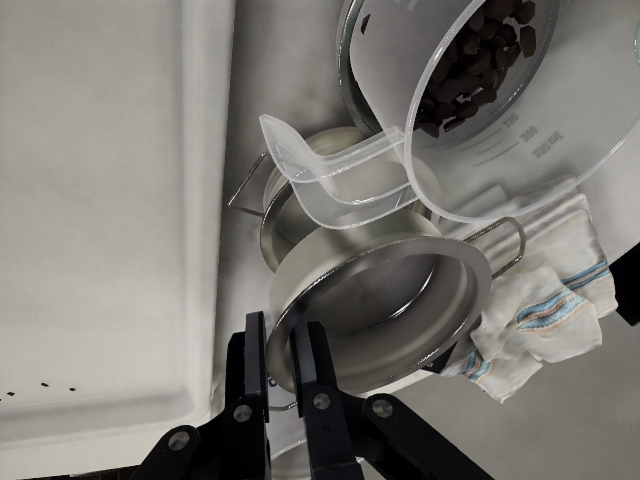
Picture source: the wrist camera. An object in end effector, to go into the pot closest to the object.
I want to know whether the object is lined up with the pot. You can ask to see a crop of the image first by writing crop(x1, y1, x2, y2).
crop(150, 40, 500, 390)
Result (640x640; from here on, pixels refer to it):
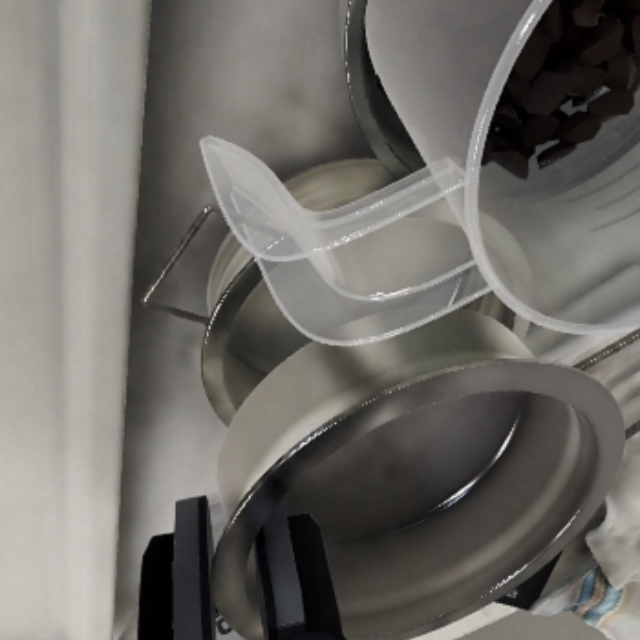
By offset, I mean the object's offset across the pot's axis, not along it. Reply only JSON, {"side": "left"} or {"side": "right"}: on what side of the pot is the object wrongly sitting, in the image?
{"side": "left"}
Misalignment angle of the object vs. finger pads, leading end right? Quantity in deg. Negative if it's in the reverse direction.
-8.8
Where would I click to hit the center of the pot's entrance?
[373, 351]
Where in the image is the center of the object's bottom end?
[378, 439]
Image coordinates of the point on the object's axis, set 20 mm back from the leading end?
[410, 499]
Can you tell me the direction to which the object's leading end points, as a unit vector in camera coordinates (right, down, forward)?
[-0.31, -0.63, 0.72]
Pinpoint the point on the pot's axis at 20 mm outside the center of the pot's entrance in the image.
[396, 400]
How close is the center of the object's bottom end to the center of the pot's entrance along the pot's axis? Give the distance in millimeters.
30.5 mm
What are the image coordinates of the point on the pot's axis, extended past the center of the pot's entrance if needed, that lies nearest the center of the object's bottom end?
[409, 429]
